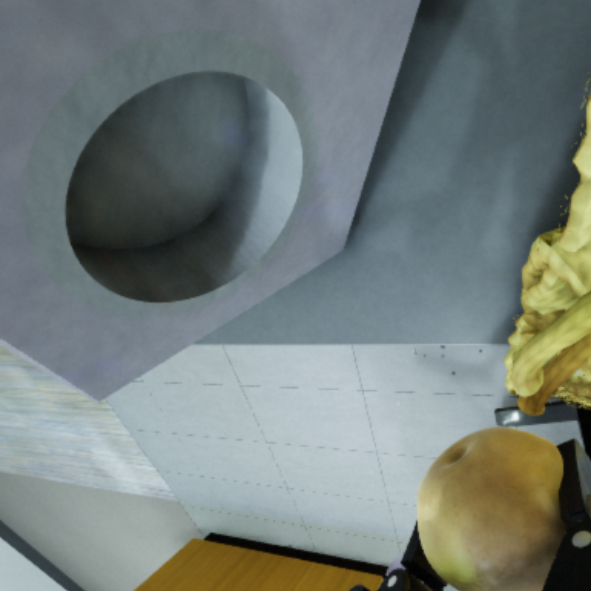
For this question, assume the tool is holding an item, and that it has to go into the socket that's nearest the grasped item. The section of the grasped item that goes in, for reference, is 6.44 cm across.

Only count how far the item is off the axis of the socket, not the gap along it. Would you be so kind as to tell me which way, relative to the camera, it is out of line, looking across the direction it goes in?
Away from the camera

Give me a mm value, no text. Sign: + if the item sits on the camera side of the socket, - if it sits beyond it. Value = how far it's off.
-8.2

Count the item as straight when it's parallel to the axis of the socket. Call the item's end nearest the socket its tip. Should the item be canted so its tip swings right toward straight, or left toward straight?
Left
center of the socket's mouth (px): (211, 213)
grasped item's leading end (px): (453, 453)
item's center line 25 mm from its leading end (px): (491, 500)
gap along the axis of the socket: 99.4 mm
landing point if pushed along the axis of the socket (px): (228, 225)
